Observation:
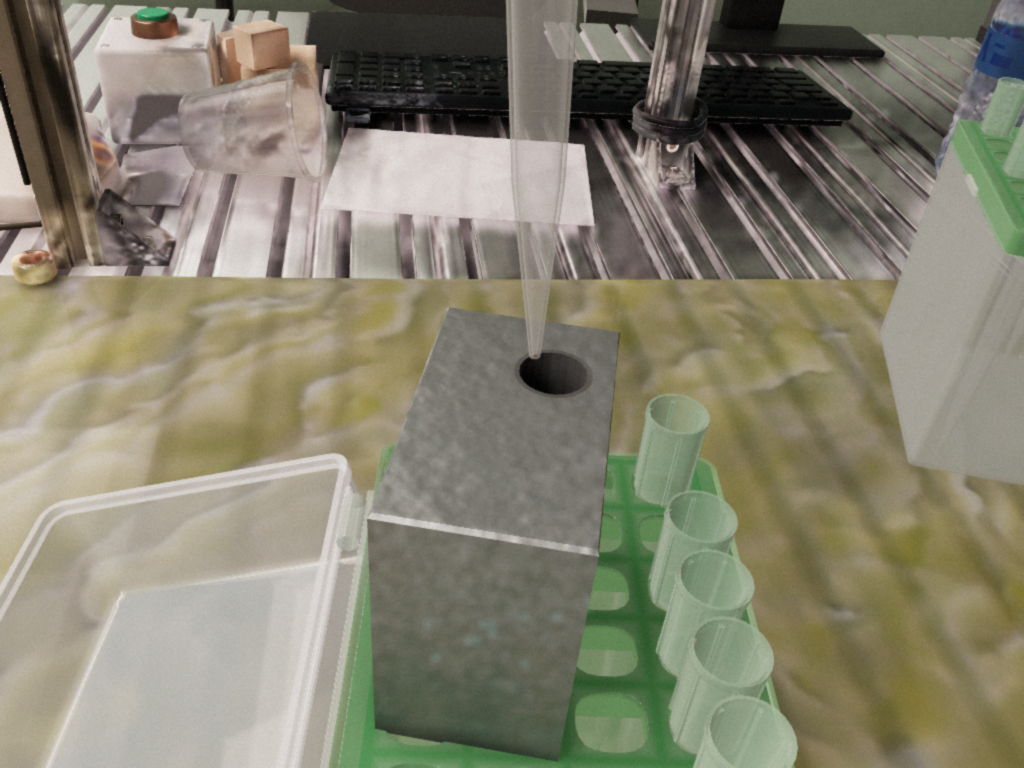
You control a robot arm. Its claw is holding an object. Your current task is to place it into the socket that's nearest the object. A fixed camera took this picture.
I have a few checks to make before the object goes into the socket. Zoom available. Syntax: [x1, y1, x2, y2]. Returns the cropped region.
[400, 190, 630, 420]
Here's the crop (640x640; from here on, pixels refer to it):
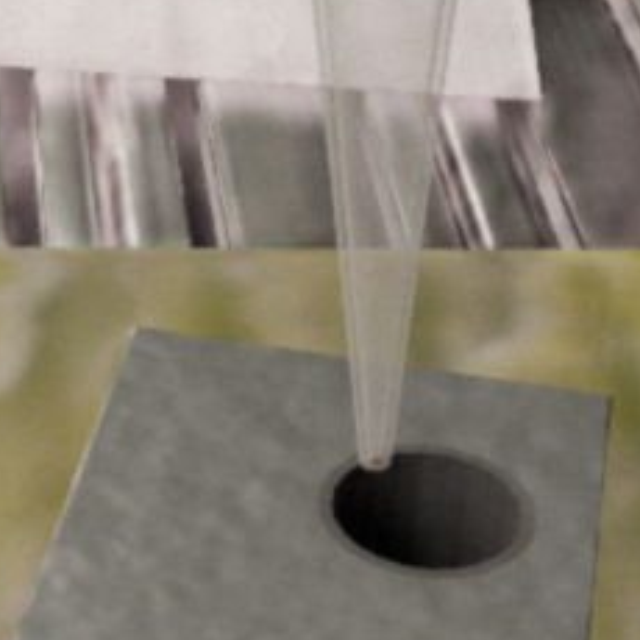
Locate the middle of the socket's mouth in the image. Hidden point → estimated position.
[427, 509]
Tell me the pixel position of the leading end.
[375, 461]
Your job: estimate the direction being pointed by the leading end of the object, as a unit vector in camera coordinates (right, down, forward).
[0.00, 0.73, 0.68]
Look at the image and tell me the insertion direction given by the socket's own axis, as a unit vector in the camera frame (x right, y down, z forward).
[-0.07, 0.78, 0.62]
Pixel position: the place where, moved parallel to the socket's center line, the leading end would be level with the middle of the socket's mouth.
[372, 489]
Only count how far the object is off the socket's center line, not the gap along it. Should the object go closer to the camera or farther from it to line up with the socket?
Closer
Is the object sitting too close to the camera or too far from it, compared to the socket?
Too far
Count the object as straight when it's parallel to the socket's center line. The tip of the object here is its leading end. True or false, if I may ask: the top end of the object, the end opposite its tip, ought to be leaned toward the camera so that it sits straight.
False
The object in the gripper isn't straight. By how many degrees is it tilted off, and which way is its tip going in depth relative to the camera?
5°, tip away from the camera
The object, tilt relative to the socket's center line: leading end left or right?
right
